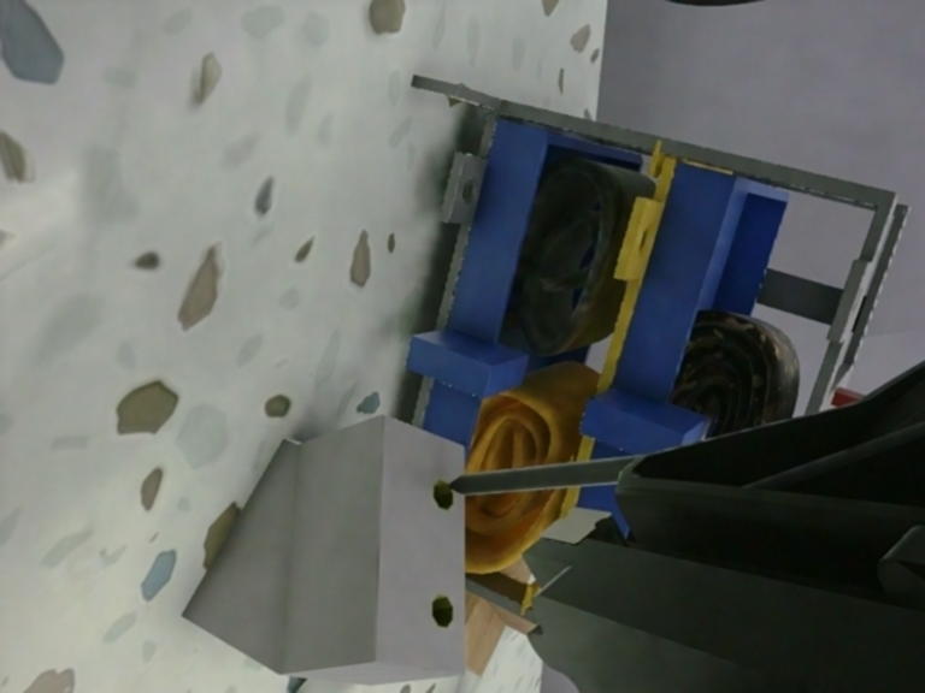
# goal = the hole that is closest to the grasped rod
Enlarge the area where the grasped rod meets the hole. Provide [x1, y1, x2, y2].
[400, 420, 530, 550]
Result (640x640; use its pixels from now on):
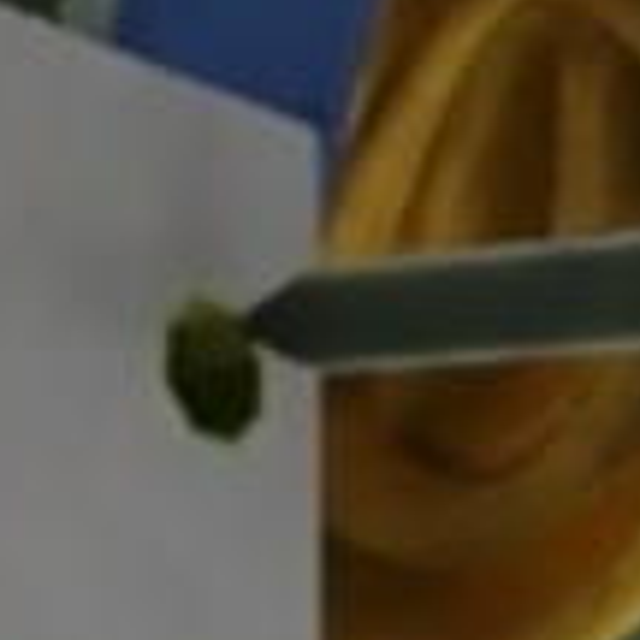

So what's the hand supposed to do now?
Swing the grasped rod's tail end 6 degrees toward the top of the picture and 16 degrees to the far side, pivoting on its leading end. Move the grasped rod 2 mm toward the bottom of the picture. Then guide it straight in.
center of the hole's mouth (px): (214, 370)
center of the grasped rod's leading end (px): (252, 325)
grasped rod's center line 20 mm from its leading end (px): (443, 307)
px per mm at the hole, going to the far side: 10.2
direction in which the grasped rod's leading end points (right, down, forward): [-0.58, 0.17, 0.79]
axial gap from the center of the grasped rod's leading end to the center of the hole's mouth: 4 mm
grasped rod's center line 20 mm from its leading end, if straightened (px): (497, 257)
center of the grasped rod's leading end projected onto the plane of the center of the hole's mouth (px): (208, 337)
